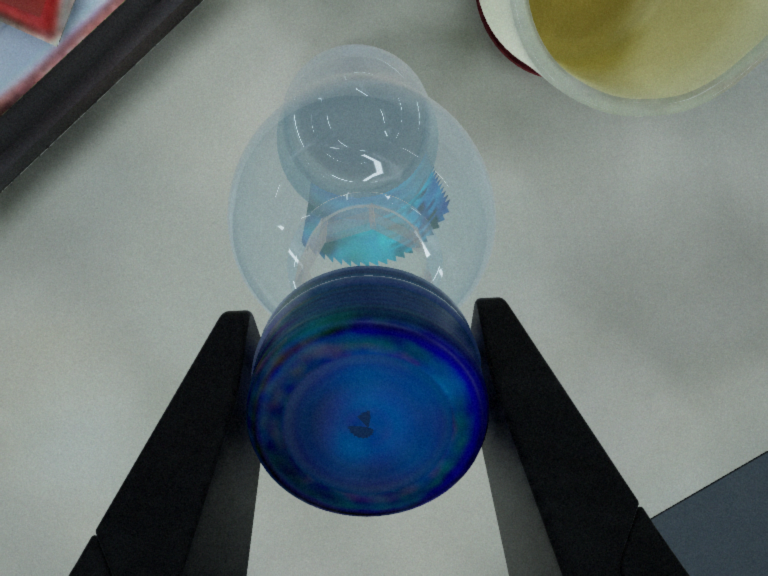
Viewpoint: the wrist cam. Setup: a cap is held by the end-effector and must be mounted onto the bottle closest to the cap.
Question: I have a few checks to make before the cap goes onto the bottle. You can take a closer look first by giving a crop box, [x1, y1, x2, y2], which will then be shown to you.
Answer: [160, 70, 600, 510]
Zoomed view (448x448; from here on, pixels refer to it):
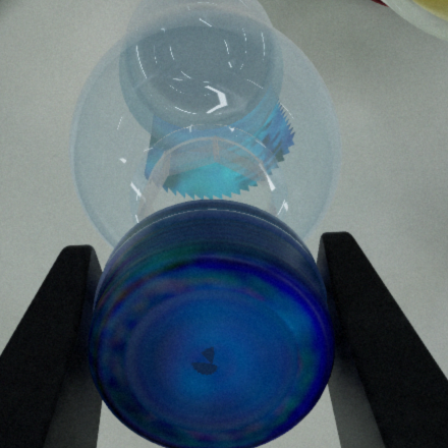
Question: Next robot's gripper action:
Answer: Move the cap 2 mm farther from the camera. Then guide it straight on.
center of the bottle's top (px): [209, 223]
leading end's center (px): [211, 299]
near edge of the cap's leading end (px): [205, 197]
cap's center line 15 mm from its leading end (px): [212, 361]
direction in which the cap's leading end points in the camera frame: [-0.03, -0.41, 0.91]
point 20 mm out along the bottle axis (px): [212, 273]
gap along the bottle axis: 31 mm
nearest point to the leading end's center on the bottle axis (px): [214, 310]
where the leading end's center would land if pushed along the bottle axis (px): [207, 214]
